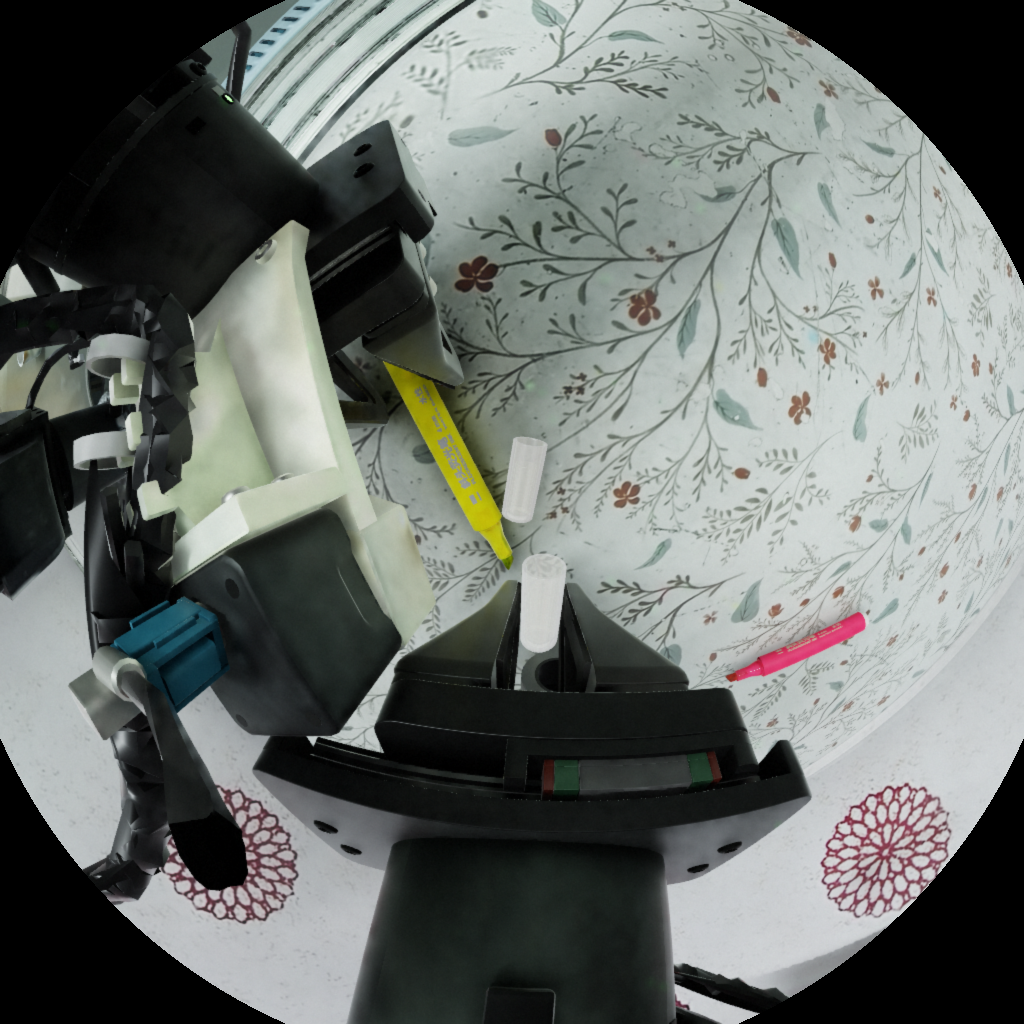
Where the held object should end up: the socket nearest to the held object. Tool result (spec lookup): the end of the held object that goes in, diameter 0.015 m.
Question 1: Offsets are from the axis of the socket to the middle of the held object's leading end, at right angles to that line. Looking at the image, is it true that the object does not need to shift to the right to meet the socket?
No
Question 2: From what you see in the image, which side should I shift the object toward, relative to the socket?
The right
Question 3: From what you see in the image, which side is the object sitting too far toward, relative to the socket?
The left
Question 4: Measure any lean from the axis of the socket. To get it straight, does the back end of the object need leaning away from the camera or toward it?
Away from the camera
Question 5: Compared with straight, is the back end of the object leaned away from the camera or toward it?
Toward the camera
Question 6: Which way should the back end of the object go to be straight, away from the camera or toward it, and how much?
Away from the camera, 3.1 degrees.
